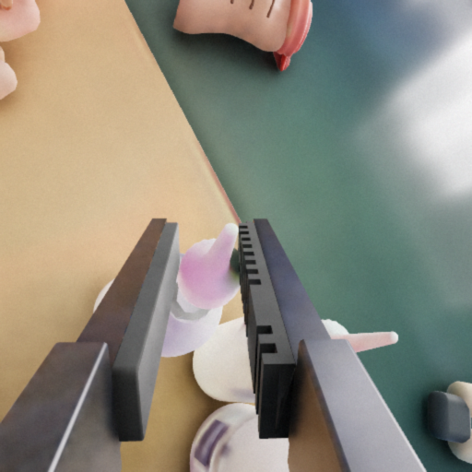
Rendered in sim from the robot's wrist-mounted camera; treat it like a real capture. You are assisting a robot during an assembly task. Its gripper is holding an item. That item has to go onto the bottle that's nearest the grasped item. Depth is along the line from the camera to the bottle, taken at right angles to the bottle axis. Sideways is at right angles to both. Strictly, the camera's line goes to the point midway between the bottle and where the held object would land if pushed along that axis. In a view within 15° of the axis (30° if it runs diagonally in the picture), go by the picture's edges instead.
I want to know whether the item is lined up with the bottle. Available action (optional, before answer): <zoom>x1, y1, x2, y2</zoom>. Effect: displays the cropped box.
<zoom>150, 180, 330, 360</zoom>
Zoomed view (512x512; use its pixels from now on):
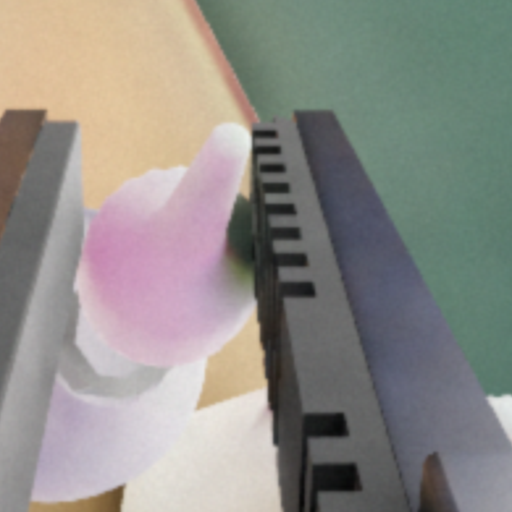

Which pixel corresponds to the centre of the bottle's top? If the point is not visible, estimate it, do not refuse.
[122, 330]

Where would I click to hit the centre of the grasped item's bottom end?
[163, 282]

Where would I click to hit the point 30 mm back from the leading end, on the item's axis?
[213, 164]

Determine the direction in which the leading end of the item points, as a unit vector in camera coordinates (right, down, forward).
[-0.18, 0.38, 0.91]

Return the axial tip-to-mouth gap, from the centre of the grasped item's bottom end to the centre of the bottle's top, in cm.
0.60 cm

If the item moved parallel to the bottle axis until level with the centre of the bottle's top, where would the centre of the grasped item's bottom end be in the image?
[144, 292]

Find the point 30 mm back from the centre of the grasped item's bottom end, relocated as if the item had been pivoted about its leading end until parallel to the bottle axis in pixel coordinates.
[296, 213]

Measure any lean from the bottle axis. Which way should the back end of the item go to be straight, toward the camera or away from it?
Away from the camera, by 8°.

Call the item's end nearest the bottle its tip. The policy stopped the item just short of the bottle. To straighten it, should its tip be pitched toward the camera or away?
Its tip should be pitched toward the camera.

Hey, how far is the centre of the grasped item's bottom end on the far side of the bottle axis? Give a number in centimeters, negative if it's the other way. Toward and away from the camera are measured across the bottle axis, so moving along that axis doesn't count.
+0.37

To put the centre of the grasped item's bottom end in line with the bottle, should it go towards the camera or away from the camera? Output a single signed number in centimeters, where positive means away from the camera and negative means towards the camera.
-0.37

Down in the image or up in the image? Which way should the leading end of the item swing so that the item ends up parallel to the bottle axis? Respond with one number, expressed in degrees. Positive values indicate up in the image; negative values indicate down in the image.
+11

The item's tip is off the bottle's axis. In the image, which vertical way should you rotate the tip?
Up
